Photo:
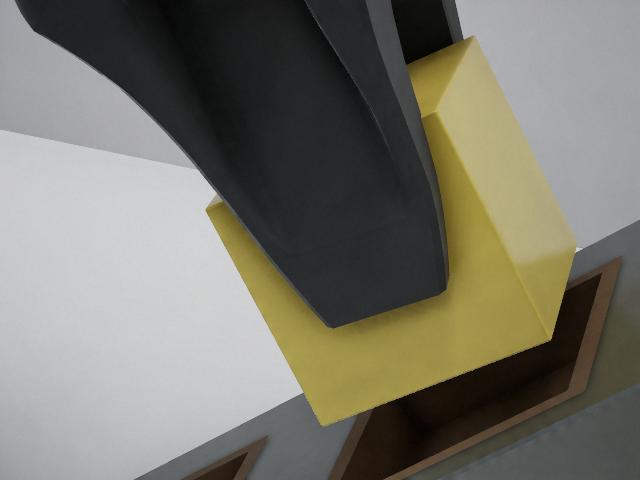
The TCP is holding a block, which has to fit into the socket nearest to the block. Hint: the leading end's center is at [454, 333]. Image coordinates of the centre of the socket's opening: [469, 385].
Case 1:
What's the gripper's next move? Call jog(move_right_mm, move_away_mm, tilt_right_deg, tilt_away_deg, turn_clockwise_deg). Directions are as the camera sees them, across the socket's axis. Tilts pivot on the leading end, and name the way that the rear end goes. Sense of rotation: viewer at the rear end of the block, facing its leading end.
jog(-2.7, -1.2, -6, 2, 2)
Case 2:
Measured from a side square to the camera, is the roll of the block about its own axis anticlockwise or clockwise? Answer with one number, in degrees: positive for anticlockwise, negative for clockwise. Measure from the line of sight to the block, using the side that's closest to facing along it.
-19
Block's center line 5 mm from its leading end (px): [440, 307]
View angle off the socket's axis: 73 degrees
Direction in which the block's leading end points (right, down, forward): [0.45, 0.86, 0.24]
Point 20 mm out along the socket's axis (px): [403, 286]
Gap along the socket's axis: 9 mm
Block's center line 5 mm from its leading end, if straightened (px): [437, 308]
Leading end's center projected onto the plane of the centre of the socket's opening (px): [482, 374]
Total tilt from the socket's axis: 6 degrees
